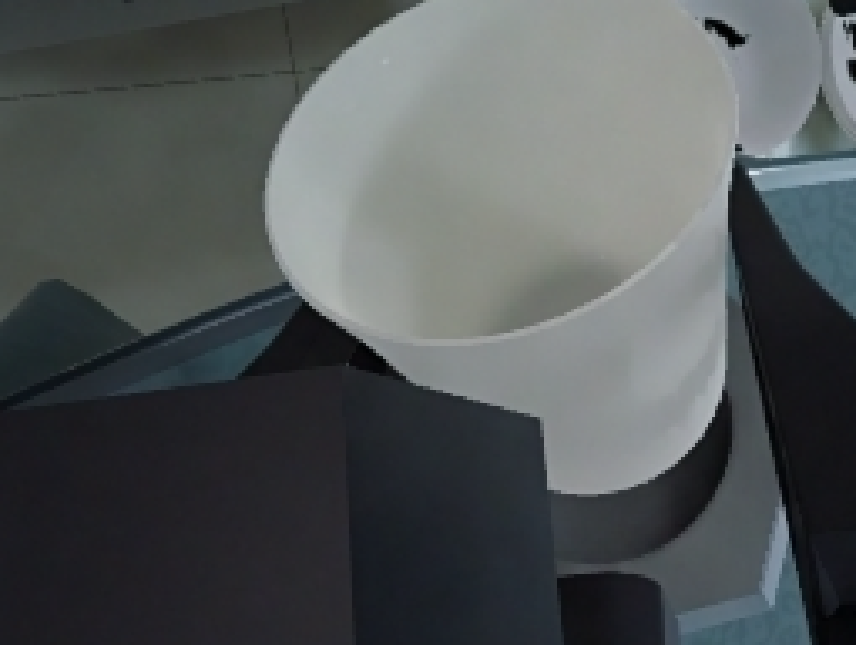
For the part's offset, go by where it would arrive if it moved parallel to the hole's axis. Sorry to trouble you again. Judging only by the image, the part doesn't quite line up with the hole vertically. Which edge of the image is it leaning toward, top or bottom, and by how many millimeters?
Top, 2.2 mm
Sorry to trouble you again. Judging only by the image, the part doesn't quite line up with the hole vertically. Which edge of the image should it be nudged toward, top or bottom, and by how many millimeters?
Bottom, 2.2 mm
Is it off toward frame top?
Yes
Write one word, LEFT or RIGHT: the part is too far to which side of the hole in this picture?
RIGHT
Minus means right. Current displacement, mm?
-5.8 mm
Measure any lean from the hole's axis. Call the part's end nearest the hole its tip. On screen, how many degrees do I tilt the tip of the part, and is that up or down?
10°, up
